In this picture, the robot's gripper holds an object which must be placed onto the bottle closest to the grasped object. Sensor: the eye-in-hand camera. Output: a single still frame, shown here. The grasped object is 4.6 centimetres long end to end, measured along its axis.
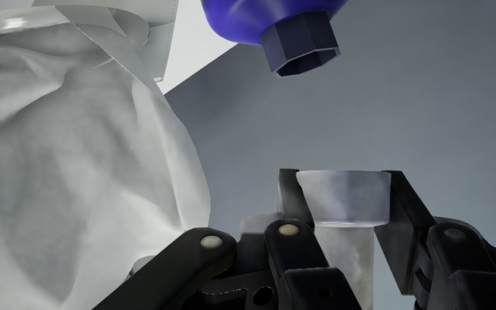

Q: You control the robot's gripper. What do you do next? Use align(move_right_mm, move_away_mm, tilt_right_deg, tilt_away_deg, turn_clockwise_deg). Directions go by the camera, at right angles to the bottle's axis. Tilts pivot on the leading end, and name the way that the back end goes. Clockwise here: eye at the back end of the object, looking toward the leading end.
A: align(0.4, -2.7, 19, 0, 0)

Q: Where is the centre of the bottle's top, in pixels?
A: (306, 63)

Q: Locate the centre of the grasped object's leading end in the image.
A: (342, 172)

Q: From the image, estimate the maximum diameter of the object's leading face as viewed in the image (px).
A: 95

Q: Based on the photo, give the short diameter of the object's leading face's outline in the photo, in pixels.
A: 5

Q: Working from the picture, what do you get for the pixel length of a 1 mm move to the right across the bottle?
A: 3.3

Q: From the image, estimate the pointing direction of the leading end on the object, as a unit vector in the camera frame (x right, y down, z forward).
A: [0.02, -1.00, 0.08]

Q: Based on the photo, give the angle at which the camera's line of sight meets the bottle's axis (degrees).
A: 75

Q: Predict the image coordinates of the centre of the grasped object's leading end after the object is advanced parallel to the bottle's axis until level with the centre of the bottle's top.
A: (306, 65)

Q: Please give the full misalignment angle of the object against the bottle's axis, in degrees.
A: 19
